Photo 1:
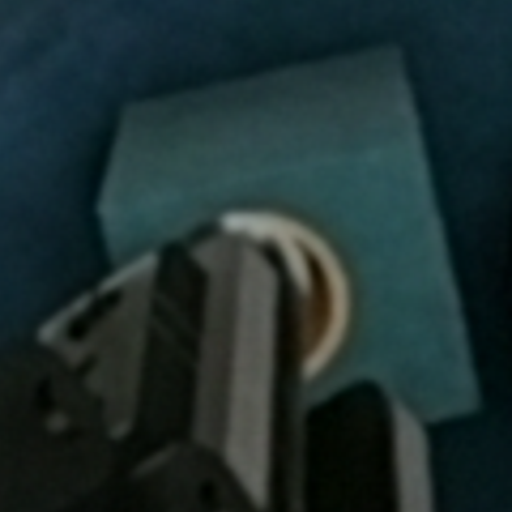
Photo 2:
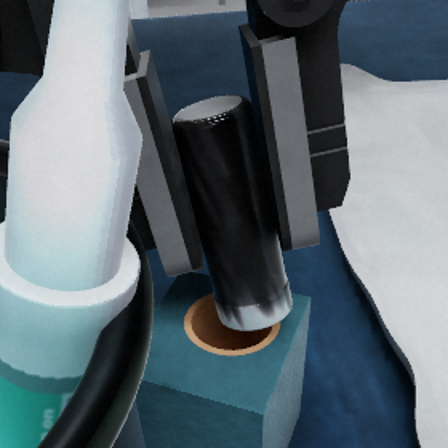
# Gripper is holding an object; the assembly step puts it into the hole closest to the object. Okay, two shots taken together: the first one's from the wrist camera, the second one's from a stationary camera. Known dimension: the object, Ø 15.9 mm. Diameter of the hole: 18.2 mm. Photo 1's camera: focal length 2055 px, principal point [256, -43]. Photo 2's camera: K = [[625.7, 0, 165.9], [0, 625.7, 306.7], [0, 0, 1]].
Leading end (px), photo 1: [235, 277]
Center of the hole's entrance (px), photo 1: [250, 304]
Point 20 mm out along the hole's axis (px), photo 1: [247, 378]
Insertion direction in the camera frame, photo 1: [0.01, -0.21, 0.98]
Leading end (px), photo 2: [255, 309]
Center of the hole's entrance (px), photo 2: [231, 321]
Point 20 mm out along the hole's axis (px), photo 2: [230, 248]
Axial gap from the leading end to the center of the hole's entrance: 4.7 mm
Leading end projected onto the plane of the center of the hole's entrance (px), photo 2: [254, 325]
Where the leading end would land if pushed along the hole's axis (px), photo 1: [236, 261]
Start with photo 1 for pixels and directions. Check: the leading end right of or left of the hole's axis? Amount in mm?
Left, 1.8 mm
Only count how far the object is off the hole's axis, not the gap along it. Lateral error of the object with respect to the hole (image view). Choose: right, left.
Left
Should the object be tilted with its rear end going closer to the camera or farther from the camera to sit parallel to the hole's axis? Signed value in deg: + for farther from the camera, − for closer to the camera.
-14
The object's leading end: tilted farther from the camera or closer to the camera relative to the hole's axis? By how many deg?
Closer, 14°
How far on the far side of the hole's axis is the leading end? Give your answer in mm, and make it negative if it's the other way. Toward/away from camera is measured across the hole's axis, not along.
-5.0
